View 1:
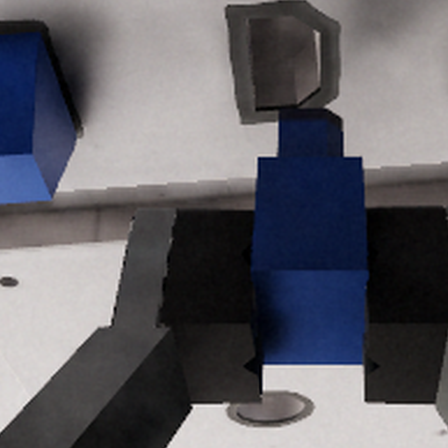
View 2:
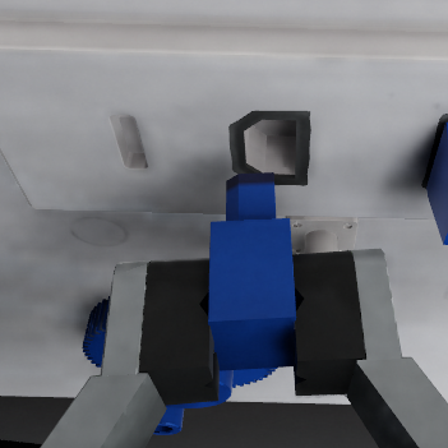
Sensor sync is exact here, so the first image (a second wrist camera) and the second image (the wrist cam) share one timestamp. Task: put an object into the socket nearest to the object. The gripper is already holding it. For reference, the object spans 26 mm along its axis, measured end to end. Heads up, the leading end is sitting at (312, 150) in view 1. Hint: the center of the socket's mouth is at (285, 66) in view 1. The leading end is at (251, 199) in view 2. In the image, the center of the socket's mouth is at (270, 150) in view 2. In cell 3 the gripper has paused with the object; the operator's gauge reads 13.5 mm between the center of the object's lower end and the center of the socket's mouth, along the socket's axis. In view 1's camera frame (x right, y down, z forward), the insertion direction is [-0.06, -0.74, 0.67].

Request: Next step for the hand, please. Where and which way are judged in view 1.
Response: Tilt the object's back end 5° right, pivoting on its leading end. Shift the object 3 mm left and 3 mm toward the camera. Then guide it straight in.
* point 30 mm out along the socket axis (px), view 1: (300, 241)
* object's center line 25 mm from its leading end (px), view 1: (311, 314)
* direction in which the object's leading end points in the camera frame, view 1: [0.03, -0.73, 0.68]
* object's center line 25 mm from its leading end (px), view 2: (254, 339)
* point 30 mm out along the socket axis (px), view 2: (261, 295)
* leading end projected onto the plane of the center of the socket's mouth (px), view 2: (256, 139)
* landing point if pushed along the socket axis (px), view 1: (304, 79)
